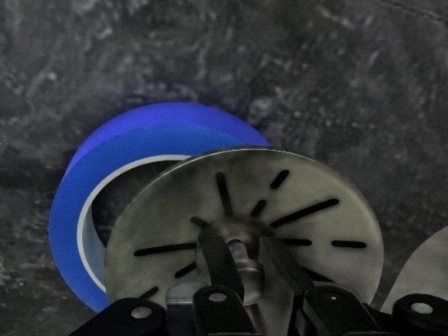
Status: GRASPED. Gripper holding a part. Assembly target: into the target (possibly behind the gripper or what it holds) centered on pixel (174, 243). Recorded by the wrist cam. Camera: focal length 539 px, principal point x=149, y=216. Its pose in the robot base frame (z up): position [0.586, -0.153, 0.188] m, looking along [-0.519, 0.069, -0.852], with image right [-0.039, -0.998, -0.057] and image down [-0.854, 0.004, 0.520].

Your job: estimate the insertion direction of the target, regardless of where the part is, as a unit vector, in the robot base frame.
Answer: [0.00, 0.00, -1.00]
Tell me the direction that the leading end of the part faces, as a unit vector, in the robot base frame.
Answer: [-0.04, 0.05, -1.00]
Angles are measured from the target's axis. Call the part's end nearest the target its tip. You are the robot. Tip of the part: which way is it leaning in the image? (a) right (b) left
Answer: b
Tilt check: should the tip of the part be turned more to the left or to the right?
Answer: right
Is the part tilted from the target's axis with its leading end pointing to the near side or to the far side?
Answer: Far side
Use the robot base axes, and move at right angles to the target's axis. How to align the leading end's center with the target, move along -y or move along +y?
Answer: +y
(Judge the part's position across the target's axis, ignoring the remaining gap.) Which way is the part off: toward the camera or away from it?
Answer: Toward the camera, 21.4 mm.
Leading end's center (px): x=234, y=246
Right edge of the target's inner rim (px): x=268, y=240
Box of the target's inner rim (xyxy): [81, 160, 266, 313]
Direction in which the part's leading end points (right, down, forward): [0.00, -0.49, 0.87]
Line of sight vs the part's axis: 33 degrees
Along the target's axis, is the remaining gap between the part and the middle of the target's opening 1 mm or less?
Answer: No
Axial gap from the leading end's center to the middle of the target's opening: 34.2 mm
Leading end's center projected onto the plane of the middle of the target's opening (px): x=227, y=196
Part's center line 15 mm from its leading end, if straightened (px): x=237, y=273
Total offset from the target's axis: 30.7 mm
